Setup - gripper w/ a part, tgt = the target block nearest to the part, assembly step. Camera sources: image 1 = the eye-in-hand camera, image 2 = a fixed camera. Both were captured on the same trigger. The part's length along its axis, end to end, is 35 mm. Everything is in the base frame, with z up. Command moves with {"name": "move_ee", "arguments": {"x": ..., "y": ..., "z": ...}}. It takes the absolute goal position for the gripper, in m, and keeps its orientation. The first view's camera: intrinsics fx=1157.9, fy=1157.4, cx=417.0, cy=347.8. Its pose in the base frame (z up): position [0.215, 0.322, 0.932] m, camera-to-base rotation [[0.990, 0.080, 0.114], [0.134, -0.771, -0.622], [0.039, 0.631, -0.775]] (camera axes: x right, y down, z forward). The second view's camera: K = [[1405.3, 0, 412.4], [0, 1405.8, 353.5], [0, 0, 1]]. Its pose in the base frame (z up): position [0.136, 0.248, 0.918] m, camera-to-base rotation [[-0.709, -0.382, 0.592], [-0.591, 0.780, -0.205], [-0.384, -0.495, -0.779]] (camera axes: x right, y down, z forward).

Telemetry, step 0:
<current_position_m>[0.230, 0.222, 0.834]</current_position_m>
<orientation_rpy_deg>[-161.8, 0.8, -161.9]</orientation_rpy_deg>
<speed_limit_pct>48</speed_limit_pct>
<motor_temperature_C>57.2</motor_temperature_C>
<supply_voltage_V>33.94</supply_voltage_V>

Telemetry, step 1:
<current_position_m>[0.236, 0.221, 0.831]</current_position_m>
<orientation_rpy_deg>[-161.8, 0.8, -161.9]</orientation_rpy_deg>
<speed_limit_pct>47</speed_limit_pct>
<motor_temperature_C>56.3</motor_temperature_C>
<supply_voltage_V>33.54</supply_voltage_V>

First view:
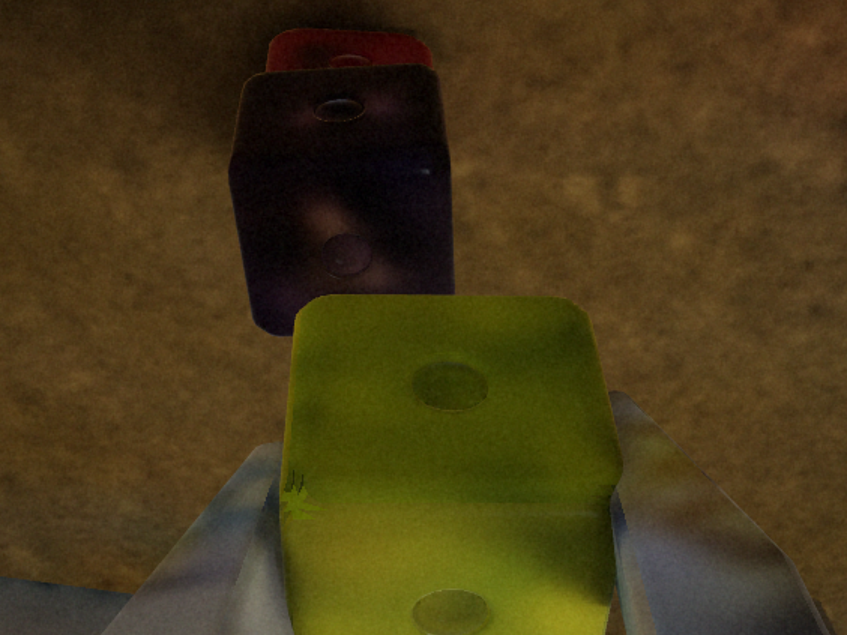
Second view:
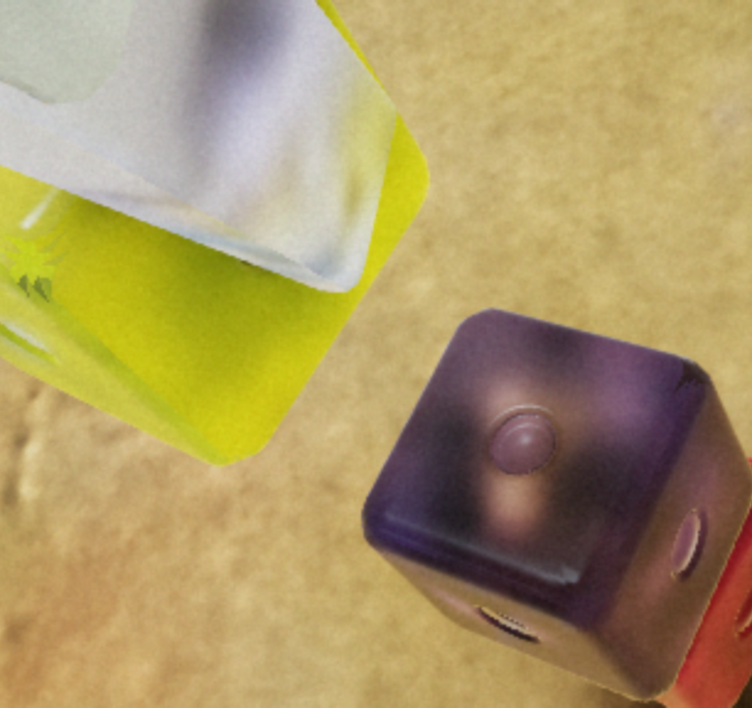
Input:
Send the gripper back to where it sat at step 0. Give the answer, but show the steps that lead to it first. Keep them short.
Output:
Now at [0.236, 0.221, 0.831]
Move by [-0.006, 0.001, 0.003]
x: 0.236 - 0.006 = 0.230
y: 0.221 + 0.001 = 0.222
z: 0.831 + 0.003 = 0.834
So: {"name": "move_ee", "arguments": {"x": 0.230, "y": 0.222, "z": 0.834}}
